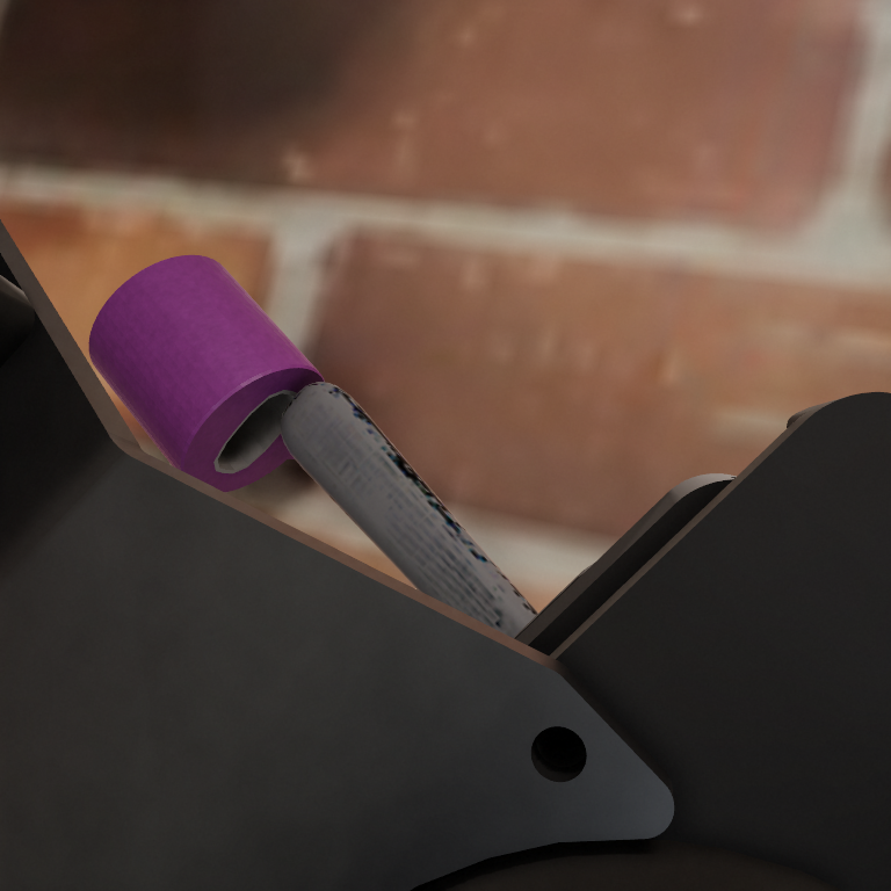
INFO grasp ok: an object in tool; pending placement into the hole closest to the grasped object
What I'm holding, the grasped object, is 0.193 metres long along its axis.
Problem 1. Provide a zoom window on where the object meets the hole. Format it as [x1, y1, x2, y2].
[90, 270, 460, 640]
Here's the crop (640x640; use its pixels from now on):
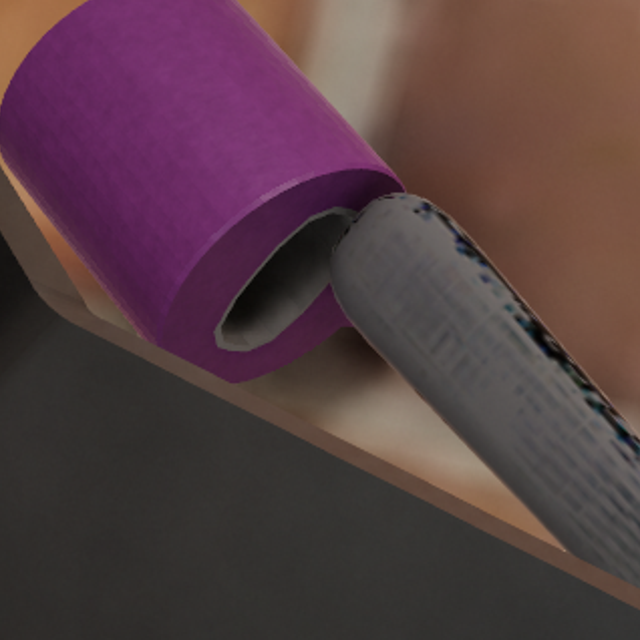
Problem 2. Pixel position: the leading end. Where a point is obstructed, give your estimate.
[361, 225]
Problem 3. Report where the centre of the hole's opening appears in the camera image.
[290, 280]
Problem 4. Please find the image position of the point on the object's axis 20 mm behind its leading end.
[476, 353]
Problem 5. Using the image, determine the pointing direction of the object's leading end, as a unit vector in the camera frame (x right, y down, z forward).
[-0.64, -0.67, 0.39]
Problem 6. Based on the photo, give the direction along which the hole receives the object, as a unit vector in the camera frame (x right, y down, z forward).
[-0.63, -0.67, 0.38]
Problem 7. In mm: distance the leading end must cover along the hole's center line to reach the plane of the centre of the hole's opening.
1.8 mm
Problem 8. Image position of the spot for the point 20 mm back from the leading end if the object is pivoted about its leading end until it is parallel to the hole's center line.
[475, 354]
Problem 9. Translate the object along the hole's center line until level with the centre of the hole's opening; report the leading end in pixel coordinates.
[351, 213]
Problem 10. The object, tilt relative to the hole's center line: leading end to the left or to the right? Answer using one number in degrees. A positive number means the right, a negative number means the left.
-0.4
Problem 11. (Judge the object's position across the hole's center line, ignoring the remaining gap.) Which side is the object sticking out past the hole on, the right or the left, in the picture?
right
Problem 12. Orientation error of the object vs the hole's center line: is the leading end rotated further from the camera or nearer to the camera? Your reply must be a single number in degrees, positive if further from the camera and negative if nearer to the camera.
0.5
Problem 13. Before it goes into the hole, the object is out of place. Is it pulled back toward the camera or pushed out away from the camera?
Pulled back
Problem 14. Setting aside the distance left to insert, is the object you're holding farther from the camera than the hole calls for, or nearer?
Nearer
